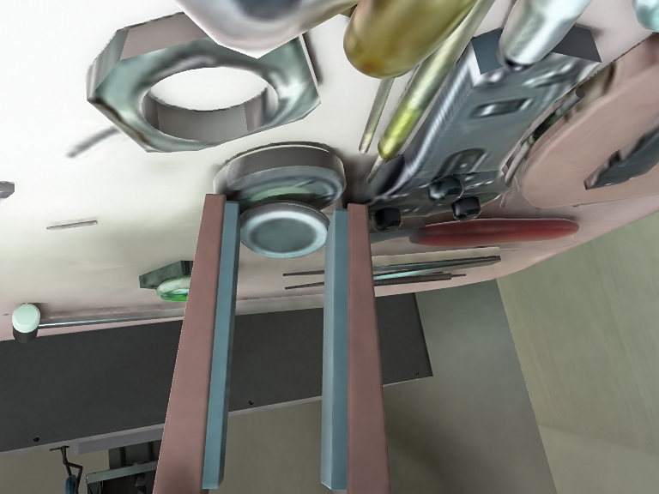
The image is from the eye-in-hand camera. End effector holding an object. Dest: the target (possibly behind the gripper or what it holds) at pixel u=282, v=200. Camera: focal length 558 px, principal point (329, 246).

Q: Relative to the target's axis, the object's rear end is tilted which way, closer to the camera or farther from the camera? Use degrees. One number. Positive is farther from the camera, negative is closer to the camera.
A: -17
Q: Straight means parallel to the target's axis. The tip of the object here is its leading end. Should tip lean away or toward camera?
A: toward
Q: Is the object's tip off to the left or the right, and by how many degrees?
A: The right, 9°
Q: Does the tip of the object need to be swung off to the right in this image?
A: No.
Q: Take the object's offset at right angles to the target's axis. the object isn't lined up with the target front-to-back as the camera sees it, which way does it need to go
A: forward, toward the camera
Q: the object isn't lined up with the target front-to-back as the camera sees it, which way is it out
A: back, away from the camera
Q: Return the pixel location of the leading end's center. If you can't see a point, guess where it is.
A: (284, 226)
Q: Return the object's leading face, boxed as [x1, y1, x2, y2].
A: [236, 197, 331, 250]
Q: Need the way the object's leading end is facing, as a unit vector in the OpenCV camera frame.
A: [-0.02, -0.84, 0.54]
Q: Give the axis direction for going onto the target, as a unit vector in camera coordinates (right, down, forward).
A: [-0.17, -0.95, 0.27]
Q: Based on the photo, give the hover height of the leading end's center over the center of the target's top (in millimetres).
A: 5 mm
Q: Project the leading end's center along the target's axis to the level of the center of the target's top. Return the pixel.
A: (281, 209)
